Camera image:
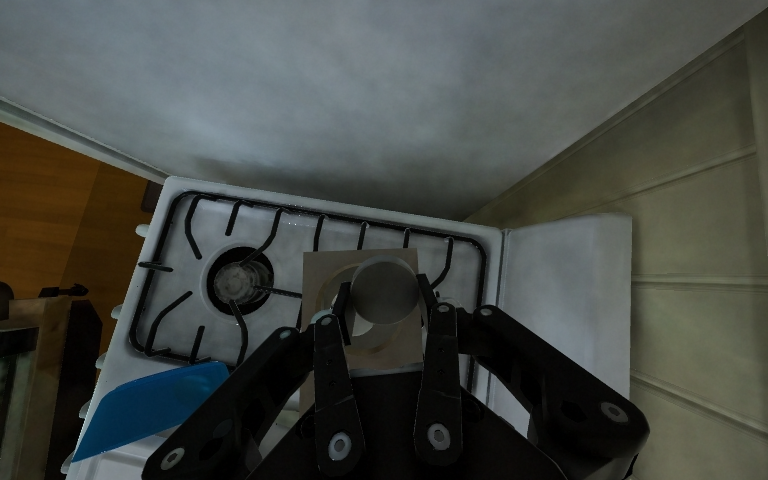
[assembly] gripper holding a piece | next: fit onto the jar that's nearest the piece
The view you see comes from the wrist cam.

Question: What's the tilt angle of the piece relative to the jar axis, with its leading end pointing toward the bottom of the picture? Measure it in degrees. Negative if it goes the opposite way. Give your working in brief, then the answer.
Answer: Leading end at (384, 285)
10 mm back along its center line: (384, 291)
If it were straight, that would be at (383, 286)
The difference has a component of 5.4 px toward the bottom of the picture
At about 1.58 px/mm, that's 5.4 / 1.58 = 3.4 mm
Its back end leans asin(3.4 / 10) = 20° that way, so its leading end points toward the top of the picture
Answer: -20
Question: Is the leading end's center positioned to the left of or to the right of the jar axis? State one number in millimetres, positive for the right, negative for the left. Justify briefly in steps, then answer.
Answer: Leading end at (384, 285), jar at (353, 311)
Gap along the axis ≈ 32.8 mm
Pushed straight on, it lands at (385, 283)
Its miss has a component of 31.1 px to the right
Scale that way ≈ 1.21 px/mm
Offset = 31.1 / 1.21 = 25.7 mm
Answer: 25.7
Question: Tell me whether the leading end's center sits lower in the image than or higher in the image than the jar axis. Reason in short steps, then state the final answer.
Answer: Leading end at (384, 285), jar at (353, 311)
Gap along the axis ≈ 32.8 mm
Pushed straight on, it lands at (385, 283)
Its miss has a component of 27.8 px toward the top of the picture
Scale that way ≈ 1.24 px/mm
Offset = 27.8 / 1.24 = 22.4 mm
Answer: Higher
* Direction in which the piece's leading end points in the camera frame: [-0.03, -0.20, 0.98]
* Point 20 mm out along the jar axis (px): (349, 315)
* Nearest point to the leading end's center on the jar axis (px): (346, 319)
